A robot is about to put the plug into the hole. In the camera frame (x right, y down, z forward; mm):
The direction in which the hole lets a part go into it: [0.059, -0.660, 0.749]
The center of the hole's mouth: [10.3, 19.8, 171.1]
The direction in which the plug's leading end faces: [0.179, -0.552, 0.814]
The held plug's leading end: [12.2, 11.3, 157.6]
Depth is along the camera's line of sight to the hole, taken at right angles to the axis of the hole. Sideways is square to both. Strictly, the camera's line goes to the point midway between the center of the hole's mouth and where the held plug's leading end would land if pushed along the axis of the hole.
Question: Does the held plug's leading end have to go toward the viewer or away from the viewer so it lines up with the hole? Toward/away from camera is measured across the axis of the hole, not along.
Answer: away

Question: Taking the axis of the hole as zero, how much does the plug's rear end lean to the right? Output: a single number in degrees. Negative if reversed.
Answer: -6.7

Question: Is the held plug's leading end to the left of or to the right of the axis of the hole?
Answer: right

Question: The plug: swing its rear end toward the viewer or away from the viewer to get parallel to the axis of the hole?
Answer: away
